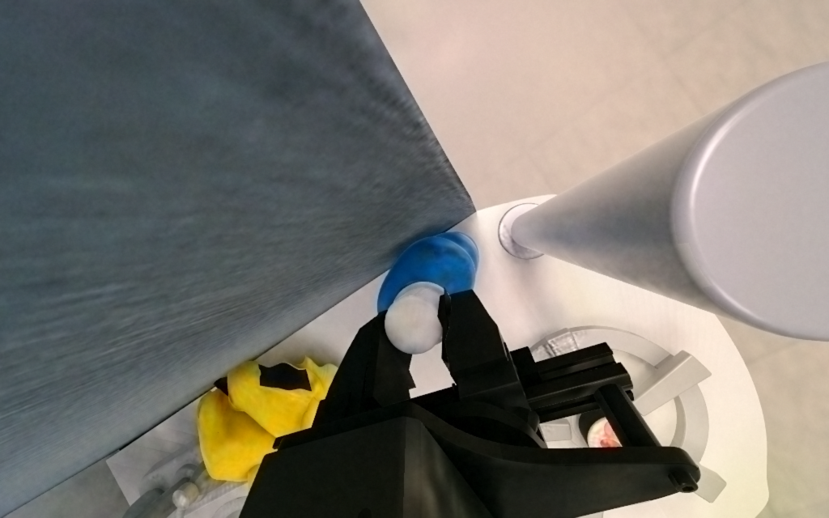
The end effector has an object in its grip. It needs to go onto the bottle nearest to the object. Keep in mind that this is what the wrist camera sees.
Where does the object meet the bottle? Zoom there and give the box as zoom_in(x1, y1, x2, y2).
zoom_in(360, 240, 480, 360)
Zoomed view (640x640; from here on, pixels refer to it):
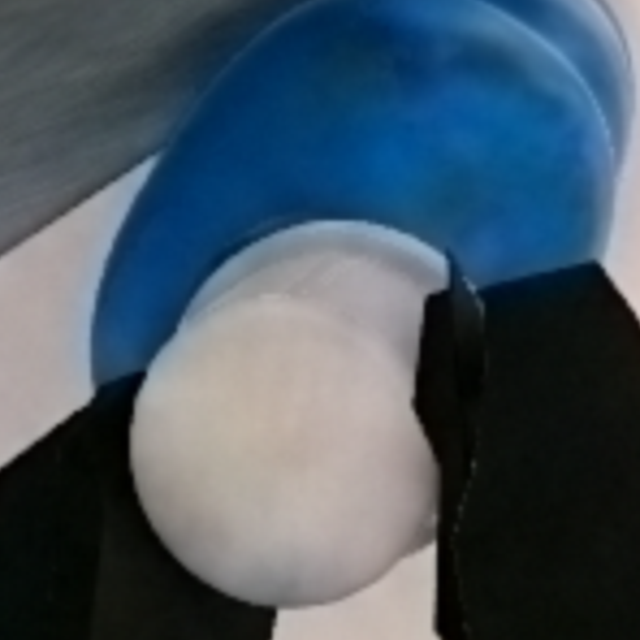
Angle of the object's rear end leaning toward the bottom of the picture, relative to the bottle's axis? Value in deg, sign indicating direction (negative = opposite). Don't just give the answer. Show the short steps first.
Leading end at [344, 385]
20 mm back along its center line: [289, 442]
If it were straight, that would be at [287, 459]
The difference has a component of 17.4 px toward the top of the picture
At about 15.16 px/mm, that's 17.4 / 15.16 = 1.1 mm
Its rear end leans asin(1.1 / 20) = 3° that way, so its leading end points toward the bottom of the picture
=> -3
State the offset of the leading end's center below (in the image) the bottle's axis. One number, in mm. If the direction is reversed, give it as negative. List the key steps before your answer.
Leading end at [344, 385], bottle at [274, 330]
Gap along the axis ≈ 3.4 mm
Pushed straight on, it lands at [352, 375]
Its miss has a component of 40.5 px toward the bottom of the picture
Scale that way ≈ 12.45 px/mm
Offset = 40.5 / 12.45 = 3.3 mm
=> 3.3
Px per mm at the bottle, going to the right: 12.3
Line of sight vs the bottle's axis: 18 degrees
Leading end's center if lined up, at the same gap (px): [265, 339]
